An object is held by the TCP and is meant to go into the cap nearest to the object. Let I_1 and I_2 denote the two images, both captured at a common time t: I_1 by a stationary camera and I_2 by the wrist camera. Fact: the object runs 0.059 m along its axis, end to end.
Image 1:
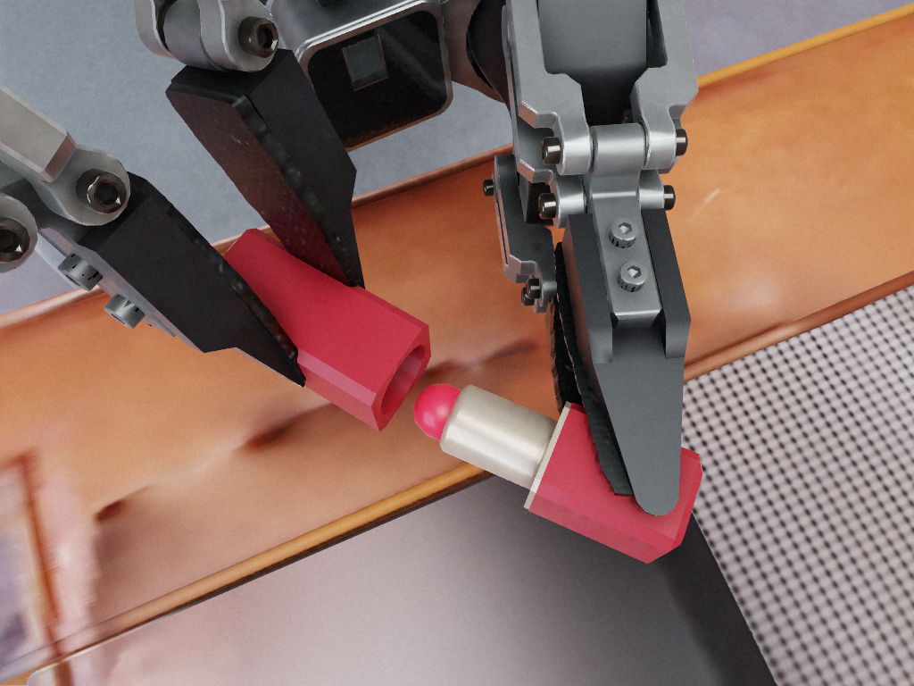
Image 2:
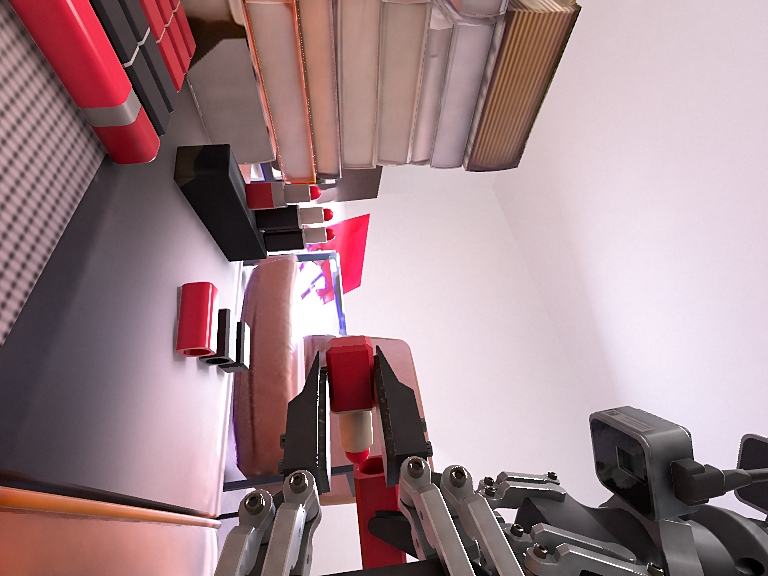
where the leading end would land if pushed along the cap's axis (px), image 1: x=404, y=393
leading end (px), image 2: x=358, y=460
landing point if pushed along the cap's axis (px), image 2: x=358, y=467

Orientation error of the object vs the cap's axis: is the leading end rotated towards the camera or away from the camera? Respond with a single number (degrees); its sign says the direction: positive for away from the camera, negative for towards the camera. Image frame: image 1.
-1

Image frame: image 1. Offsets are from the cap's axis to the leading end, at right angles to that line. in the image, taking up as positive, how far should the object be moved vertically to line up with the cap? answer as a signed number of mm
+2.4 mm

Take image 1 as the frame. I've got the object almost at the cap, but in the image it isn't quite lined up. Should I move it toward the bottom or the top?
top
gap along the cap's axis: 3.3 mm
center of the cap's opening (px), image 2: x=374, y=465

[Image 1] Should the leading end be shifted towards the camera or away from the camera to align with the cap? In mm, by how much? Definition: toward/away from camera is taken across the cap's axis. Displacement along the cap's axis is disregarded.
towards, 7.3 mm
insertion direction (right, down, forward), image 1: [-0.85, -0.48, 0.21]
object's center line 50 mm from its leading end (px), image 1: x=638, y=495
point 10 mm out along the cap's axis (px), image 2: x=372, y=445
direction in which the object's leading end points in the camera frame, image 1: [-0.91, -0.37, 0.18]

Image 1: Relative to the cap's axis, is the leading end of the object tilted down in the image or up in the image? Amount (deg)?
down, 7°
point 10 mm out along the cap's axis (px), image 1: x=444, y=403
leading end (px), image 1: x=417, y=401
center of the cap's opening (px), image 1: x=403, y=379

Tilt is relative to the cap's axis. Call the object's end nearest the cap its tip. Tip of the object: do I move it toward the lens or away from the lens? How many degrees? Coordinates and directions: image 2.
Toward the lens, 7°

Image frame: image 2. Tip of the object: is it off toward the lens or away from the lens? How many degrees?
Away from the lens, 7°
